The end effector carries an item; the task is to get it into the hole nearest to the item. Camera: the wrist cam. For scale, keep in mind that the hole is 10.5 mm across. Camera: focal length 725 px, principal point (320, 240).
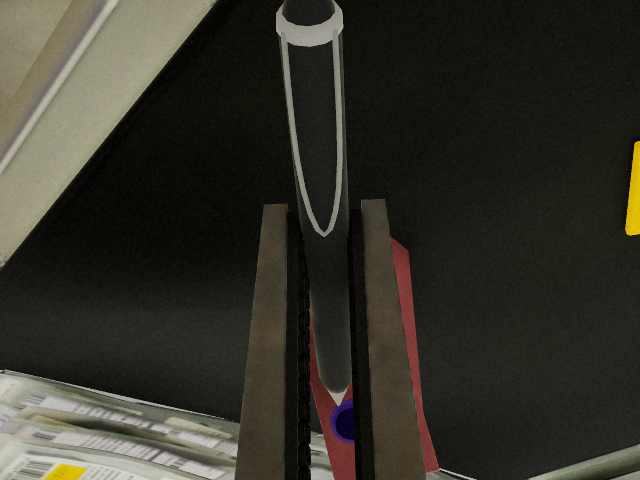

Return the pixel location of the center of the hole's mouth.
(351, 421)

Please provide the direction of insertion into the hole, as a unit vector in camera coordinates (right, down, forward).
[0.05, 0.29, 0.96]

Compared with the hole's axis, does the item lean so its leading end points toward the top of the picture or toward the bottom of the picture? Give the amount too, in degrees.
20.1 degrees down

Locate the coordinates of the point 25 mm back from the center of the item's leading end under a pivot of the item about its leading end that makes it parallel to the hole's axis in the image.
(336, 397)

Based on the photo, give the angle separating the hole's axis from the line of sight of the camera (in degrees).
2.7

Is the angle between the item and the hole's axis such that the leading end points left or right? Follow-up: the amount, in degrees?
0.6 degrees right

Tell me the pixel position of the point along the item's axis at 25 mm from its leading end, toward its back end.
(335, 363)

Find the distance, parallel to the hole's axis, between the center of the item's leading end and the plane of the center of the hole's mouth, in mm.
Can't tell exactly when looking along the axis: about 0 to 18 mm. A side view would help.

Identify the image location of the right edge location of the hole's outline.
(369, 421)

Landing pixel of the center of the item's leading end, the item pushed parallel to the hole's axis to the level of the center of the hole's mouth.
(339, 406)

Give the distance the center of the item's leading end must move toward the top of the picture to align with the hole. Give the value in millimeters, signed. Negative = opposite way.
-4

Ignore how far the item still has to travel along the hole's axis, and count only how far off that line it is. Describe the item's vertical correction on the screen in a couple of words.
Move it down

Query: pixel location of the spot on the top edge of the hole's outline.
(351, 402)

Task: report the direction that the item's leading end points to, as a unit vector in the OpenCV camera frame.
[0.05, 0.60, 0.80]

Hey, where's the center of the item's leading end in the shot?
(338, 404)
